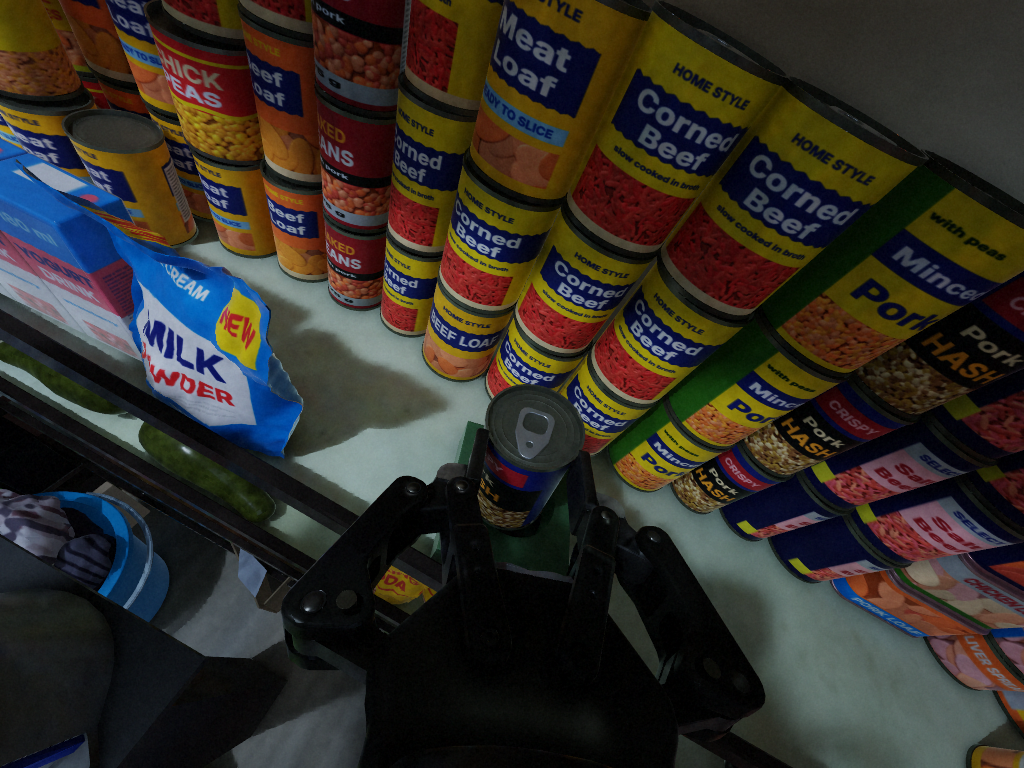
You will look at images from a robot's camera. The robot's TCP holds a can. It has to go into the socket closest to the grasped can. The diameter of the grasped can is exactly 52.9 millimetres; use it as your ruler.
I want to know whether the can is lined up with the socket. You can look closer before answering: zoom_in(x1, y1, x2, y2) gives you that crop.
zoom_in(410, 340, 630, 560)
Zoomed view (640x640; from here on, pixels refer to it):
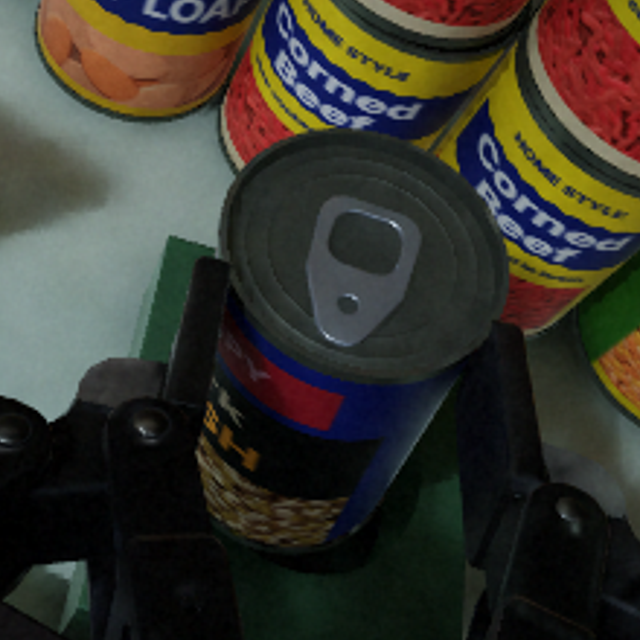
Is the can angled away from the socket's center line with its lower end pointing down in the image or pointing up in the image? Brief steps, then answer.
Lower end at (284, 439)
50 mm back along its center line: (329, 332)
If it were straight, that would be at (356, 351)
The difference has a component of 16.6 px up in the image
At about 4.62 px/mm, that's 16.6 / 4.62 = 3.6 mm
Its back end leans asin(3.6 / 50) = 4° that way, so its lower end points down in the image
Final answer: Down
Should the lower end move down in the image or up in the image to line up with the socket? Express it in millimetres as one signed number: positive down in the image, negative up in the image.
0.3
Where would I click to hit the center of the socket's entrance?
(312, 452)
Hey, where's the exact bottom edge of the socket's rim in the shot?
(313, 574)
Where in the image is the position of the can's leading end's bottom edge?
(284, 554)
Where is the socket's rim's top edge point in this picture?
(311, 344)
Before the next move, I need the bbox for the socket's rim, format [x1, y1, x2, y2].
[198, 344, 420, 574]
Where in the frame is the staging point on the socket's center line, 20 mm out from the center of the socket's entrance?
(340, 422)
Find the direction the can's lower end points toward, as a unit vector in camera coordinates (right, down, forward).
[-0.19, 0.64, 0.74]
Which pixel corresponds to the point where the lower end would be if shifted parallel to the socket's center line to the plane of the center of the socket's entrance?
(277, 447)
